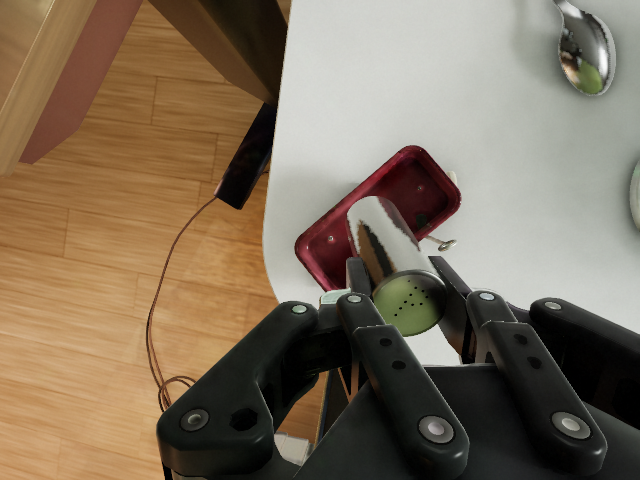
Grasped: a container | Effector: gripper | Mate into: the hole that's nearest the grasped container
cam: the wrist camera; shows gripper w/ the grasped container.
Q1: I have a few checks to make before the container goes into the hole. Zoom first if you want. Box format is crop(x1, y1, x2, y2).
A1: crop(210, 30, 530, 350)
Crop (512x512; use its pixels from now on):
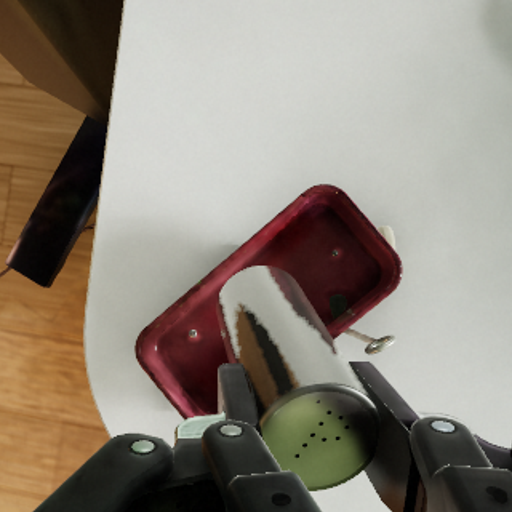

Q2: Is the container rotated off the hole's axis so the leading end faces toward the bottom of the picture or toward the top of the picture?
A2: Up

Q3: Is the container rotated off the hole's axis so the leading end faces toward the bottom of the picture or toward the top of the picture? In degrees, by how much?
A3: Up, 23.7°

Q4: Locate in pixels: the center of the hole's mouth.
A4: (263, 311)

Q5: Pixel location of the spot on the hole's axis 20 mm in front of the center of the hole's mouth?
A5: (263, 311)

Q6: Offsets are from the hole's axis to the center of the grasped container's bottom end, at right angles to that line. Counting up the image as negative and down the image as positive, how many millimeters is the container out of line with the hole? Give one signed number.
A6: -1.7 mm

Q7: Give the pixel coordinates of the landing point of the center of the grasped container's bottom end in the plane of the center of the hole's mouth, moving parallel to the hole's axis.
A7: (260, 306)

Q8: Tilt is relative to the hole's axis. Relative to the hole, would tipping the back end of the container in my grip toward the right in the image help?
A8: No

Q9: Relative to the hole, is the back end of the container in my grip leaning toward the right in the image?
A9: Yes

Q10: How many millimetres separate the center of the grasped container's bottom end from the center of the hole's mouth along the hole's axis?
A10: Hard to tell when looking along the axis: roughly 0 to 21 mm. A look from the side would help.

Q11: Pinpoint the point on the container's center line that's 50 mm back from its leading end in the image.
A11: (289, 375)

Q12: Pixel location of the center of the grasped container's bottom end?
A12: (259, 306)

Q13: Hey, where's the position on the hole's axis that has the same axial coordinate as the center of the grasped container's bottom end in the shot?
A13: (263, 311)

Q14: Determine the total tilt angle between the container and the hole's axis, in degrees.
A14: 26.4°
